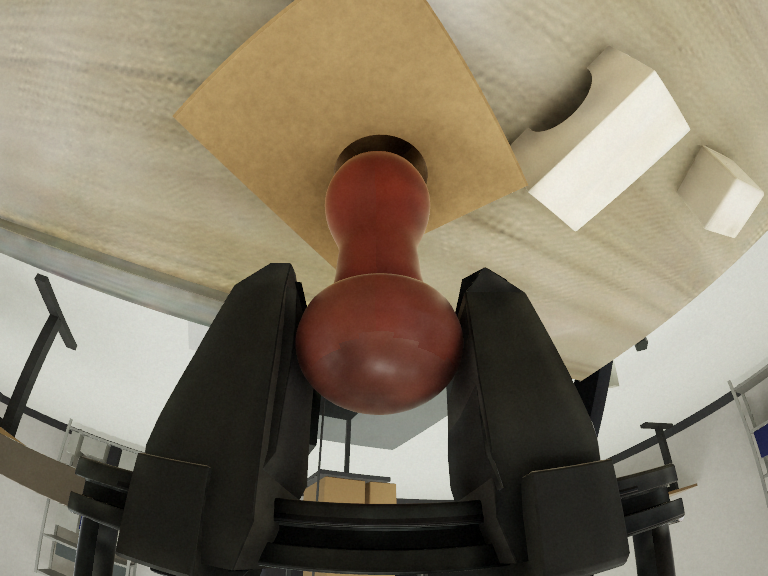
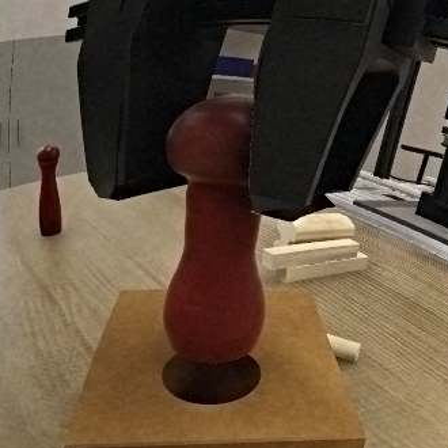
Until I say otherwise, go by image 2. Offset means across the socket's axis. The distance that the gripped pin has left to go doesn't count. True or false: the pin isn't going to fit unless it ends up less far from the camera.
True
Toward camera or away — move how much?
1.9 mm toward the camera.
